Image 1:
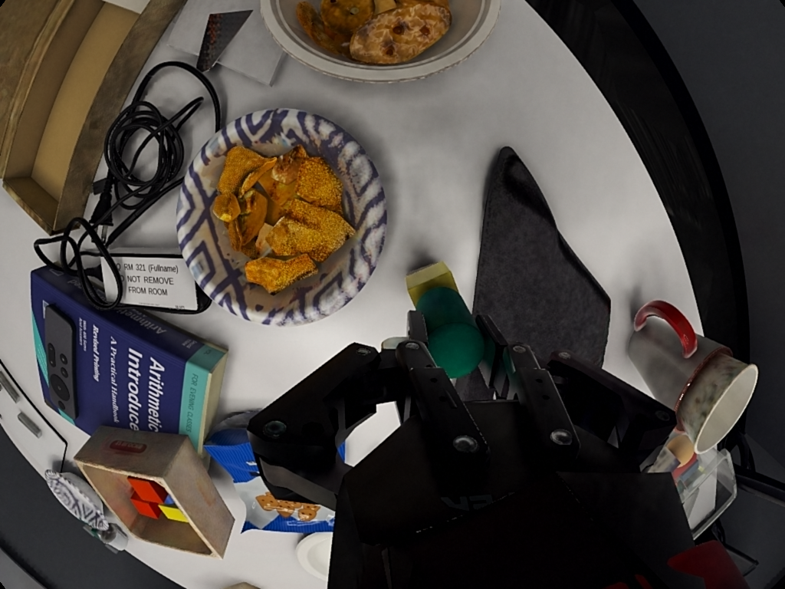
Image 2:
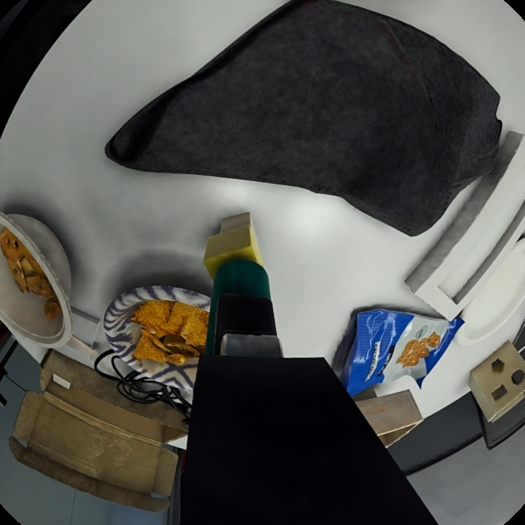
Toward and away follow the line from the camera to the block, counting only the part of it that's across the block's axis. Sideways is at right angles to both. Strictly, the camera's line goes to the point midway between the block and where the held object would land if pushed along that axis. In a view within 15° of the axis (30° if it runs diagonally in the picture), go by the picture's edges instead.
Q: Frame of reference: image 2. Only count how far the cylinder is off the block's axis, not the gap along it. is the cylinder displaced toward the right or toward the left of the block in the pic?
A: toward the right
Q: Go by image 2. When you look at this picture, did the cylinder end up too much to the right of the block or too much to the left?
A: right
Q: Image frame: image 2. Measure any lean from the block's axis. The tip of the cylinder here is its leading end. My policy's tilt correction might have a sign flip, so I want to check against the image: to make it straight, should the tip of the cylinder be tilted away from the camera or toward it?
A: The tip should be tilted away from the camera.
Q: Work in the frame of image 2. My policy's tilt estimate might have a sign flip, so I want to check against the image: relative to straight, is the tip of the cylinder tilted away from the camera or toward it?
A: The tip is tilted toward the camera.
